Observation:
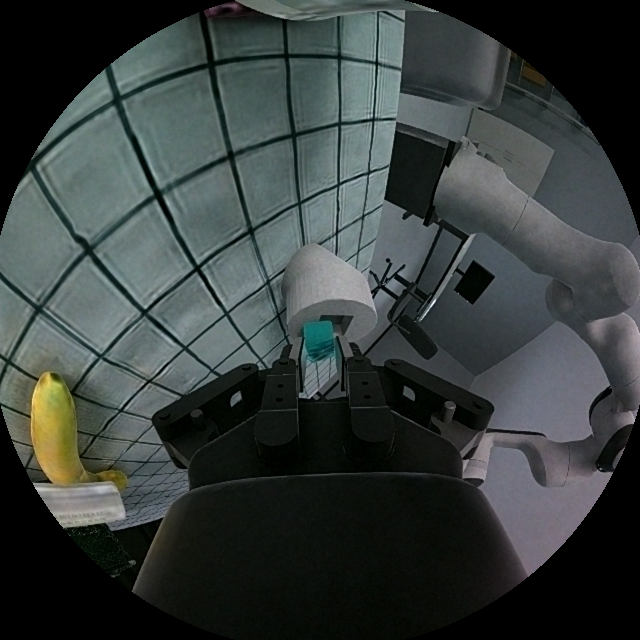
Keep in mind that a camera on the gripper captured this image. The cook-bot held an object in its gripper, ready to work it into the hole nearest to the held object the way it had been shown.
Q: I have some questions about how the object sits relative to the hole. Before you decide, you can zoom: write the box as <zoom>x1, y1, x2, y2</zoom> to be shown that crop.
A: <zoom>270, 270, 400, 400</zoom>
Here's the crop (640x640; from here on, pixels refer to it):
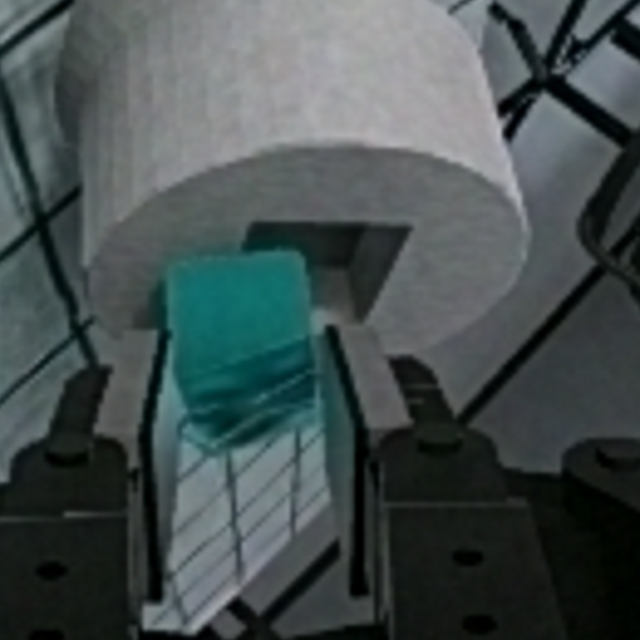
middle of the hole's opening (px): x=309, y=282
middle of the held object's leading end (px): x=243, y=303
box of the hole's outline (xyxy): [216, 220, 414, 334]
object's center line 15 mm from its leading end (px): x=251, y=390
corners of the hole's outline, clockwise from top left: x=250, y=220, x=414, y=224, x=358, y=334, x=216, y=333
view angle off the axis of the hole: 59°
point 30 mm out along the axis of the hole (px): x=335, y=466
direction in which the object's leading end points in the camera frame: [-0.08, -0.82, 0.56]
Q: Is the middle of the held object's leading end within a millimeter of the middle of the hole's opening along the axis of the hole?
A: yes
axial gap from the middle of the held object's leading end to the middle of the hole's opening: 0.0004 m
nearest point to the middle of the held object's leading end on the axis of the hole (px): x=309, y=284
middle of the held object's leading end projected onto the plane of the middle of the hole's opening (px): x=243, y=301
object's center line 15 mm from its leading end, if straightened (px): x=252, y=391
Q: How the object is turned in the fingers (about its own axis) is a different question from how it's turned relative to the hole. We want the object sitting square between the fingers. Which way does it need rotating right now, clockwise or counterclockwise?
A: It needs rotating clockwise, by 5°.
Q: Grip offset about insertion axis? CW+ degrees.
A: -5°
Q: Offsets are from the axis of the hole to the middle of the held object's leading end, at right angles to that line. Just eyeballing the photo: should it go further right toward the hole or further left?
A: It should go further right.
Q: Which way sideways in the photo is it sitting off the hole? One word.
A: left
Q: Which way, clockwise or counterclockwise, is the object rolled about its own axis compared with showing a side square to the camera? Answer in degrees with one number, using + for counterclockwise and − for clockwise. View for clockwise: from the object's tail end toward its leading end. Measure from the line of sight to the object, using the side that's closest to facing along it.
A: +4
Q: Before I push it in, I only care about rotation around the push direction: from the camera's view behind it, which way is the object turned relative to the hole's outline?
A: Counterclockwise
